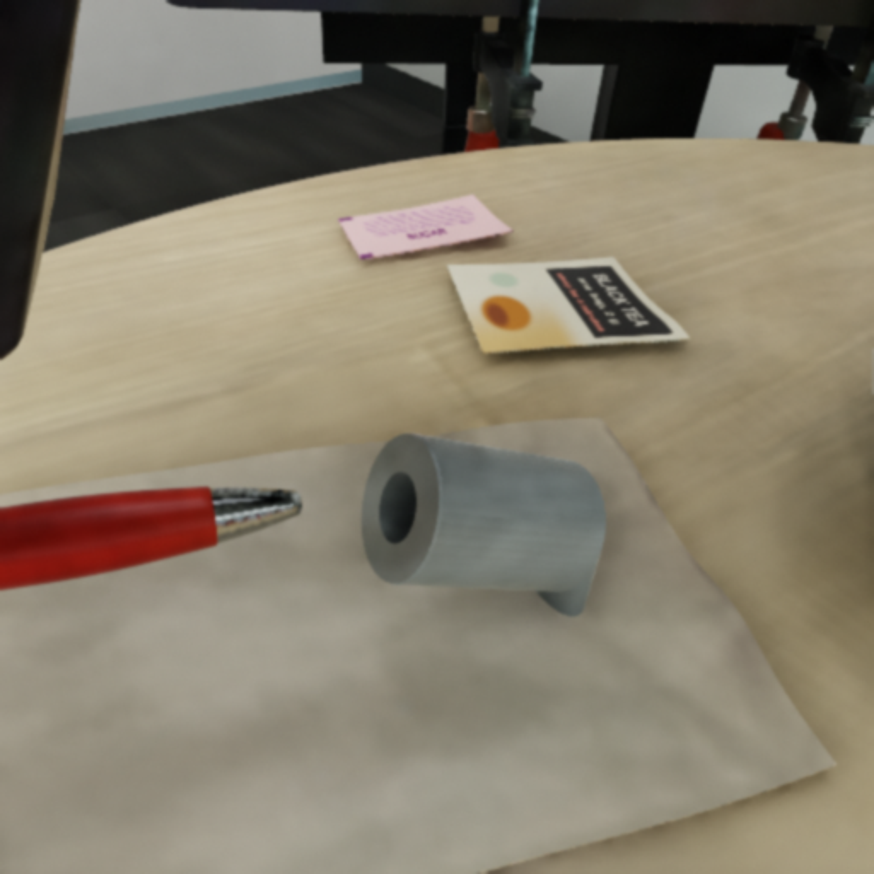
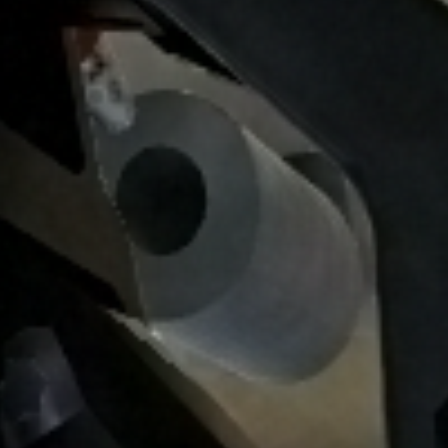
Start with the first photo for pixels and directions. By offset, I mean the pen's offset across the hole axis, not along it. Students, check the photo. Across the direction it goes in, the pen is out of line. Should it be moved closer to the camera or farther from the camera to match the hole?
Closer
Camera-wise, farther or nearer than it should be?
Farther
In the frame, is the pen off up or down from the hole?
down
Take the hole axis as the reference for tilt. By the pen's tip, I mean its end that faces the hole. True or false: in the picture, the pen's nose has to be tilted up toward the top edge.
False
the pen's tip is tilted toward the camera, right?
yes
